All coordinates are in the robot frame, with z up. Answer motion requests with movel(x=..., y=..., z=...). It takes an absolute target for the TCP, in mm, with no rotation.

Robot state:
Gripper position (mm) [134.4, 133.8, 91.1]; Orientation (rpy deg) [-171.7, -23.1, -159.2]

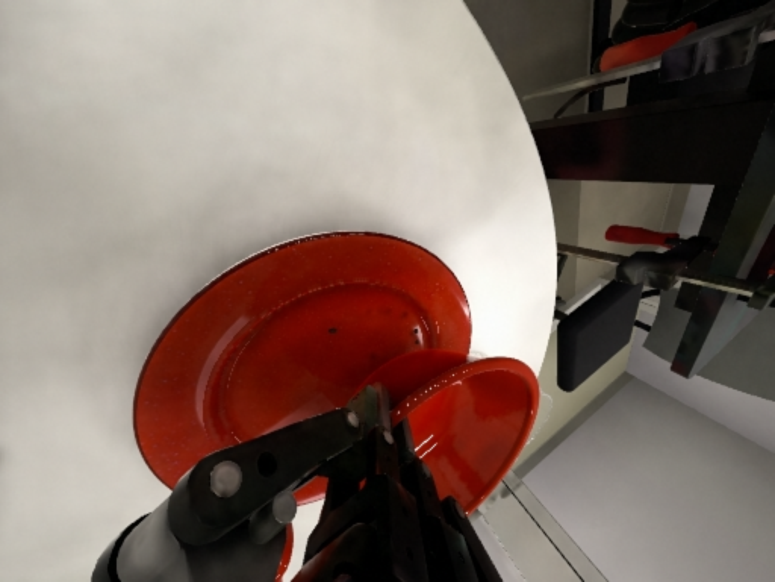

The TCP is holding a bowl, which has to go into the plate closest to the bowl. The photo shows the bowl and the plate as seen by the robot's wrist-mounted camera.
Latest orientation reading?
[-171.7, -23.1, -159.2]

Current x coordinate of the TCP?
134.4

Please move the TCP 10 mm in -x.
movel(x=124.4, y=133.8, z=91.1)
